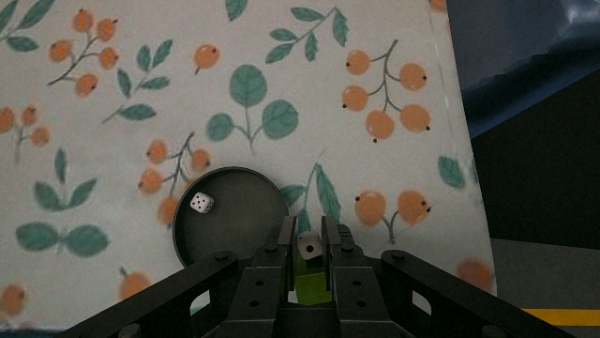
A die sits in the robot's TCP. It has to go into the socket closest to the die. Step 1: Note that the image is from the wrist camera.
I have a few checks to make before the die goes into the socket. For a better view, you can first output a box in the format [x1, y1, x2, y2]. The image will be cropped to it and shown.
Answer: [270, 220, 370, 320]
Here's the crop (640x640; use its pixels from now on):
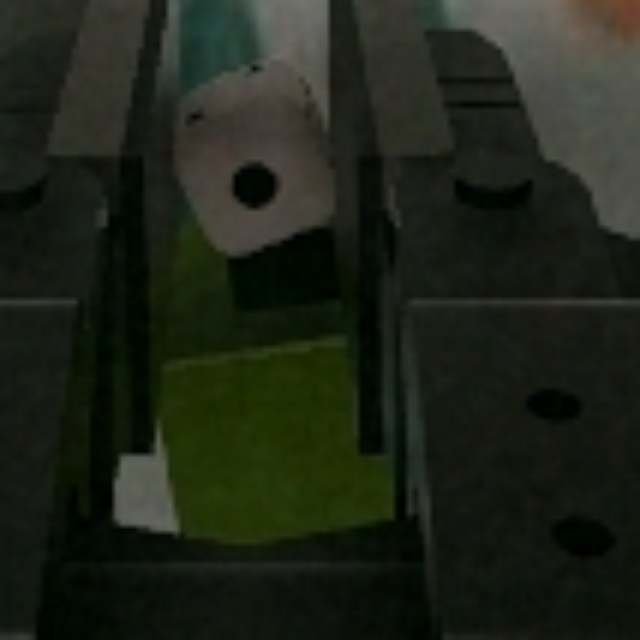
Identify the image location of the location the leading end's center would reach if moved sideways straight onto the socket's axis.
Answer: [296, 204]
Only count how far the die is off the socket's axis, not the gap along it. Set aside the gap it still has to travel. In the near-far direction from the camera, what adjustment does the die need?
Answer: Move it farther from the camera.
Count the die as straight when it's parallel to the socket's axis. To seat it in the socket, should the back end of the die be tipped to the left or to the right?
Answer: right
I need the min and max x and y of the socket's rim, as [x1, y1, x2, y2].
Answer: [225, 218, 393, 316]
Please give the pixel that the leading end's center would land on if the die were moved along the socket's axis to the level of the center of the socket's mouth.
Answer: [294, 277]
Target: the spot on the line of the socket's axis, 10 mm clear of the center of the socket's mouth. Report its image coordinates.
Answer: [288, 156]
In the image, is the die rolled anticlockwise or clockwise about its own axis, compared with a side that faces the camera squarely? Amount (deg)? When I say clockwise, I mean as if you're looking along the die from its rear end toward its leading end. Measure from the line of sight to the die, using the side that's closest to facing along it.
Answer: 11 degrees clockwise
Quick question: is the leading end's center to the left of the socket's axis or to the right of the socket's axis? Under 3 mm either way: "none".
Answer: none
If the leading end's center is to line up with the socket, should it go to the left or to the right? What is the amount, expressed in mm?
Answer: 1 mm right
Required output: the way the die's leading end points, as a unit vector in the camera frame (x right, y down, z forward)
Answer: [0.41, 0.90, 0.13]
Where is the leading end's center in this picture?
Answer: [284, 216]
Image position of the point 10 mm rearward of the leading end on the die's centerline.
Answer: [236, 114]
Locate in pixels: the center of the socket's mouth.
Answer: [306, 265]
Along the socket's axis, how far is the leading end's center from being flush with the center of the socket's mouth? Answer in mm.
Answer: 6 mm
